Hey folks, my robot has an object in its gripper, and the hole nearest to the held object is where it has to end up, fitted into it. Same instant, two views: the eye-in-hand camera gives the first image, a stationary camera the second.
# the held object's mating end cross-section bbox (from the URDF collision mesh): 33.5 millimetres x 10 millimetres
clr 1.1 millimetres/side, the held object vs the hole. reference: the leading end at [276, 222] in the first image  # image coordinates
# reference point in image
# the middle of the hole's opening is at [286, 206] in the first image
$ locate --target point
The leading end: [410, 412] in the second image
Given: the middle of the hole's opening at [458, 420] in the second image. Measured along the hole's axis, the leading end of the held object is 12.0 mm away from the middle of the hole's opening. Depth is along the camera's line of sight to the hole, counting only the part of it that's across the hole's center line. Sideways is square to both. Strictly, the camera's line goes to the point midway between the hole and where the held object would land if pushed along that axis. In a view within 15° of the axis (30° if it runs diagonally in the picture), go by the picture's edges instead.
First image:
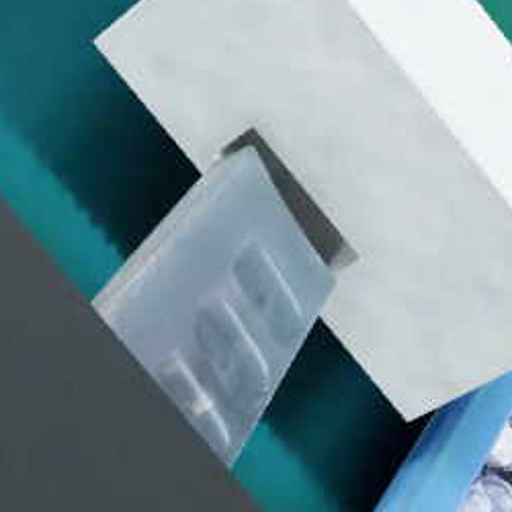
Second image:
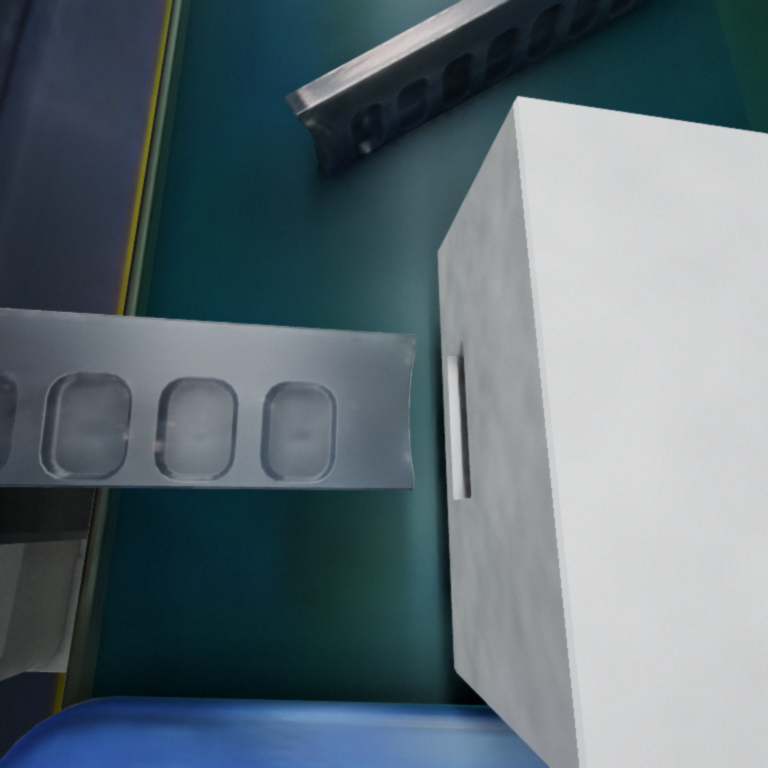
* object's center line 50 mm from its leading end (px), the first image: [182, 354]
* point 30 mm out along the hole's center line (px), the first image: [237, 275]
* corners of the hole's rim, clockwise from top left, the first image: [212, 155], [253, 126], [360, 258], [317, 284]
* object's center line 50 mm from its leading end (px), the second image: [174, 403]
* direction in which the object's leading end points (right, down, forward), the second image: [0.99, 0.04, 0.16]
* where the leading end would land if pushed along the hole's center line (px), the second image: [462, 413]
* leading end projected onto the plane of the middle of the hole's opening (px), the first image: [294, 196]
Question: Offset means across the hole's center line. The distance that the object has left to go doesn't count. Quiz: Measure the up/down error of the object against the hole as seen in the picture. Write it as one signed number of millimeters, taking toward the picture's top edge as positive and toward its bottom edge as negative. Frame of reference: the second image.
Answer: +2 mm
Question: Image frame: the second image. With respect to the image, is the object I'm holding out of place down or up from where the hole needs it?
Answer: up
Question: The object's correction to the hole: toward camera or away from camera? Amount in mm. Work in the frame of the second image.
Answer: Away from camera, 3 mm.
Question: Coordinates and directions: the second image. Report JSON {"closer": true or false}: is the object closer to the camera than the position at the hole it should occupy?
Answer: {"closer": true}
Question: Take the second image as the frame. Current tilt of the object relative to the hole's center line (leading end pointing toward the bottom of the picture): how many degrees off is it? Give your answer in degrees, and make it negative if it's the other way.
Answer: 0
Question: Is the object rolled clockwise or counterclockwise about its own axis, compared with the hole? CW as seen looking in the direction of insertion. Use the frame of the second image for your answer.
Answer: clockwise
